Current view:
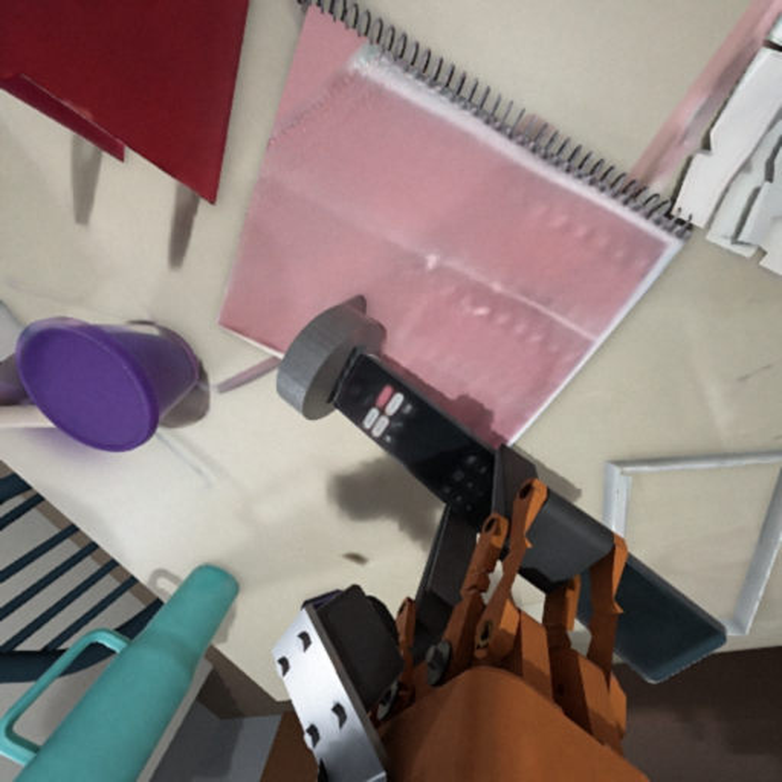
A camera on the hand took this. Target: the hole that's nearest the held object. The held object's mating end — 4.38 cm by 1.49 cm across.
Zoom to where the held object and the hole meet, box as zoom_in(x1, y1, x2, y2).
zoom_in(320, 300, 550, 530)
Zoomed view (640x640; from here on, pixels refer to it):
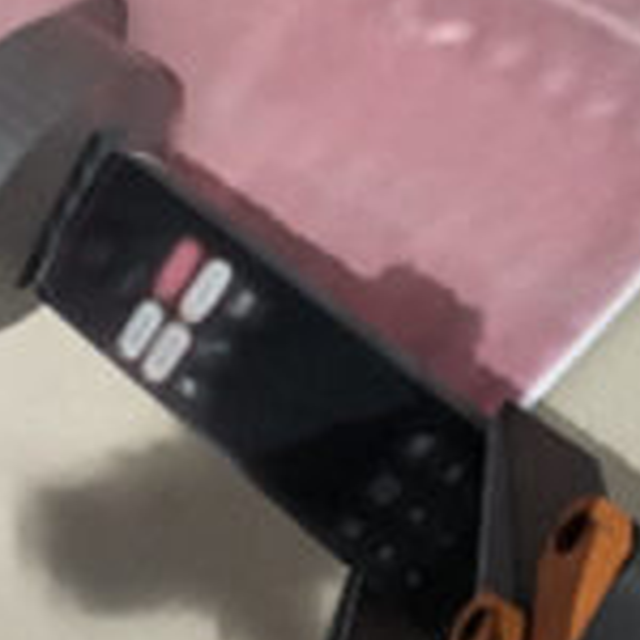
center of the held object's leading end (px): (82, 217)
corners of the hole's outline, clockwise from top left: (91, 131), (132, 122), (54, 273), (11, 293)
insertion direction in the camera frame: [-0.78, -0.58, 0.21]
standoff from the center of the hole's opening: 4 mm
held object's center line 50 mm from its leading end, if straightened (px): (246, 340)
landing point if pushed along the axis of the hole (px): (70, 208)
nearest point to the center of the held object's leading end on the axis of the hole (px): (83, 217)
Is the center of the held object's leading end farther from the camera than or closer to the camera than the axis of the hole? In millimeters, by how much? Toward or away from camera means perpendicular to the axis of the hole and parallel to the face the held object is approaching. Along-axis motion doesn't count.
Hard to tell from this view: somewhere between 4 mm closer and 9 mm farther. I'd look again from closer, or from another side.
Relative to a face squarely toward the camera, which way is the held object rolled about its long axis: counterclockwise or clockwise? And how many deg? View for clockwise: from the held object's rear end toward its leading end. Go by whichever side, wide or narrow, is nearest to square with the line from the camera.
counterclockwise, 24.6°
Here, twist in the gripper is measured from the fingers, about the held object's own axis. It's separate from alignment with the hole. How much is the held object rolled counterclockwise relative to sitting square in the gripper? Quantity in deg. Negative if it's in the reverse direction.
-5.4
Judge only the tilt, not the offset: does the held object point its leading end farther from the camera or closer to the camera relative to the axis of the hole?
farther
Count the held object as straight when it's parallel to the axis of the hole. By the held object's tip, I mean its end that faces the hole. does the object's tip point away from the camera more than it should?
yes
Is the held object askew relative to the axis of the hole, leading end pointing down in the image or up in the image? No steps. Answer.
up
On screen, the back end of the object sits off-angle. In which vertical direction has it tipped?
Down
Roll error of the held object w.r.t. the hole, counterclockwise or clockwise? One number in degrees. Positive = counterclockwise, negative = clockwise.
-4.9
